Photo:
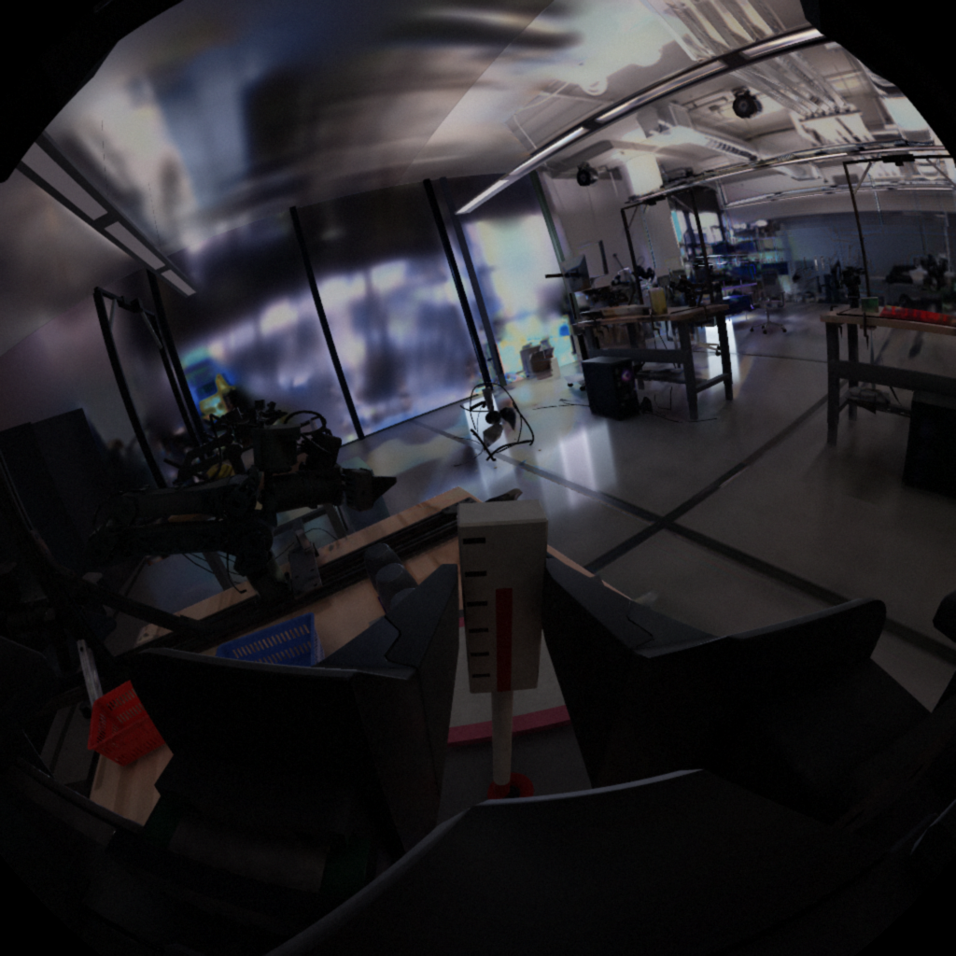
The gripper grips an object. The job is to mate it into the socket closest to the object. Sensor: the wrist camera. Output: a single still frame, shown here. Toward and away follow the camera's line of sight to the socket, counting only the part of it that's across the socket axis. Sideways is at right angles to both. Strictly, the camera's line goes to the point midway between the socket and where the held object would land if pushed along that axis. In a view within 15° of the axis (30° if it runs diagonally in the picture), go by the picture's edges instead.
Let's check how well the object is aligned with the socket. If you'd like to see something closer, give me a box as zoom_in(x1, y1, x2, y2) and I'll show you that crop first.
zoom_in(460, 740, 560, 840)
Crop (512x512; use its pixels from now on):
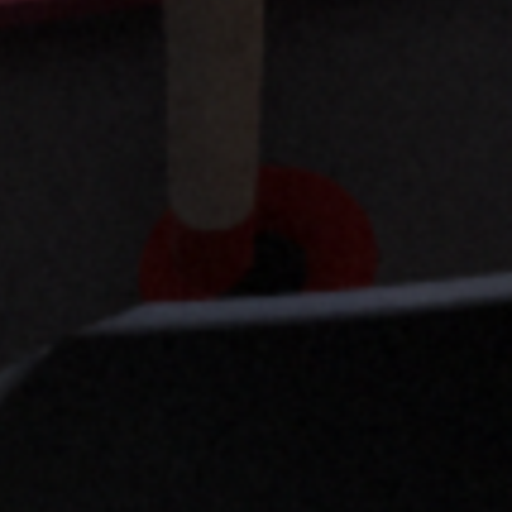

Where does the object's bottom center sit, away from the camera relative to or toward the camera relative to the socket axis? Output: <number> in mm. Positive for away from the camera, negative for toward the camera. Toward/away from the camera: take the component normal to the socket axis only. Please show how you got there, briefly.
Bottom at [211, 274], socket at [256, 265]
Gap along the axis ≈ 6.8 mm
Pushed straight in, it lands at [228, 300]
Its miss has a component of 18.3 px toward the camera
Scale that way ≈ 9.24 px/mm
Offset = 18.3 / 9.24 = 2.0 mm
So: -2.0

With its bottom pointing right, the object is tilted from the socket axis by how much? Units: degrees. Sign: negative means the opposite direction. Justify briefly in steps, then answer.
Bottom at [211, 274]
30 mm back along its center line: [213, 126]
If it were straight, that would be at [127, 136]
The difference has a component of 79.3 px right
At about 12.76 px/mm, that's 79.3 / 12.76 = 6.2 mm
Its back end leans asin(6.2 / 30) = 12° that way, so its bottom points left
So: -12

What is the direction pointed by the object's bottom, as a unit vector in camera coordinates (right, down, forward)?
[0.04, 0.92, 0.38]

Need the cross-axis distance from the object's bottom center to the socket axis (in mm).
4.4 mm
